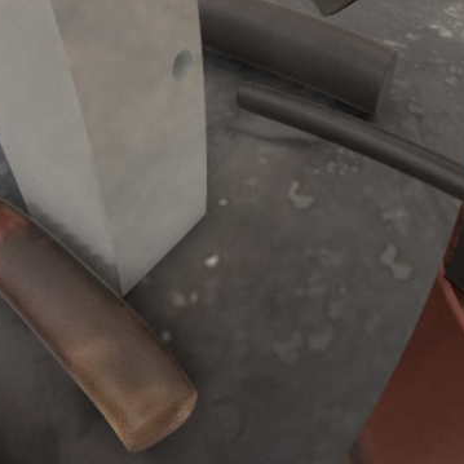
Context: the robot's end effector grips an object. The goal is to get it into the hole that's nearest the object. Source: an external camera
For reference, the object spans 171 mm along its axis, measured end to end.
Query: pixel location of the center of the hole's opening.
(182, 65)
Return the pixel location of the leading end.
(240, 94)
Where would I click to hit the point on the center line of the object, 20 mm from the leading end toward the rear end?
(350, 135)
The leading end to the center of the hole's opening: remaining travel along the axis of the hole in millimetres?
12 mm
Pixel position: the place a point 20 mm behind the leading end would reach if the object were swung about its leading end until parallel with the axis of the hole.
(346, 145)
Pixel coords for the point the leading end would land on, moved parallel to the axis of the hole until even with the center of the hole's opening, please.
(185, 71)
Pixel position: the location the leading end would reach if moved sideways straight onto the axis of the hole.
(238, 88)
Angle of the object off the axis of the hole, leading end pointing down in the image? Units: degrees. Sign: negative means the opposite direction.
5
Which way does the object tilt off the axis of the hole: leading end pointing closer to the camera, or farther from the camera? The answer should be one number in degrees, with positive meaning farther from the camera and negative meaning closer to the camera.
1
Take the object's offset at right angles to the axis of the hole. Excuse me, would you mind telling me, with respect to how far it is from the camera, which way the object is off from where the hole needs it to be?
Too far from the camera
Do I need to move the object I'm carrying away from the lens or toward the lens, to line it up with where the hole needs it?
I need to move it toward the lens.
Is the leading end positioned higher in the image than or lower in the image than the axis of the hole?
lower
